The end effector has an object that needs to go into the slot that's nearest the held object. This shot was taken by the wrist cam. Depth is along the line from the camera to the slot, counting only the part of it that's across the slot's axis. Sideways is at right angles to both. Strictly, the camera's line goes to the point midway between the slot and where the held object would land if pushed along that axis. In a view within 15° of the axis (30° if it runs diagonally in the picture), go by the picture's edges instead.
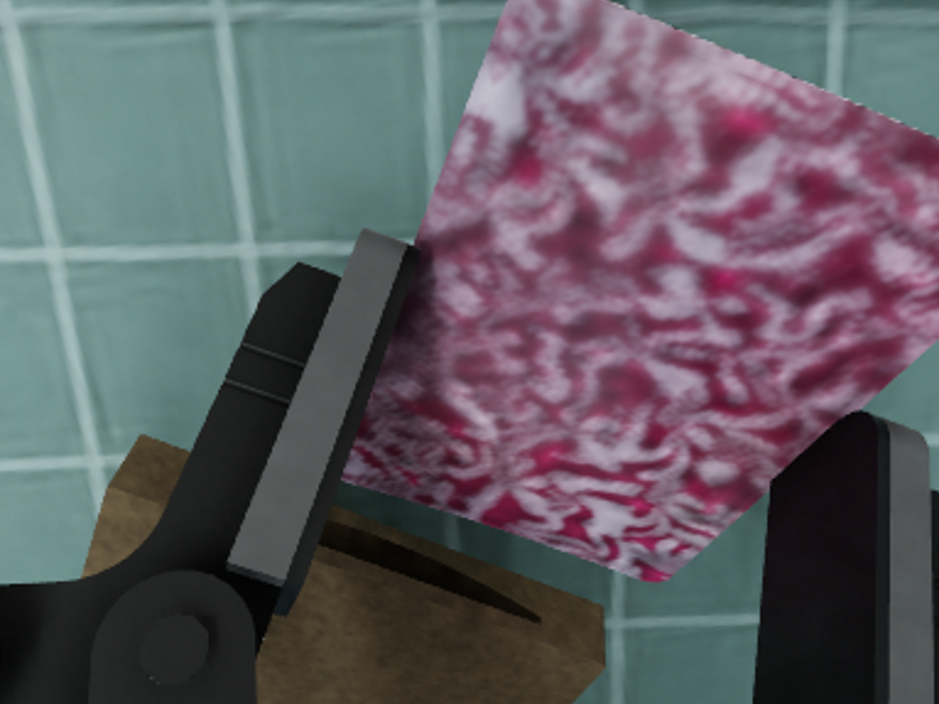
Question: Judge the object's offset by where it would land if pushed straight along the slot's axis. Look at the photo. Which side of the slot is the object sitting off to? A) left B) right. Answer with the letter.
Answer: B
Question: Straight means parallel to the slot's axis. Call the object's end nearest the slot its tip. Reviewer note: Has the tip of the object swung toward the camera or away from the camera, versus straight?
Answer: The tip has swung 12° away from the camera.
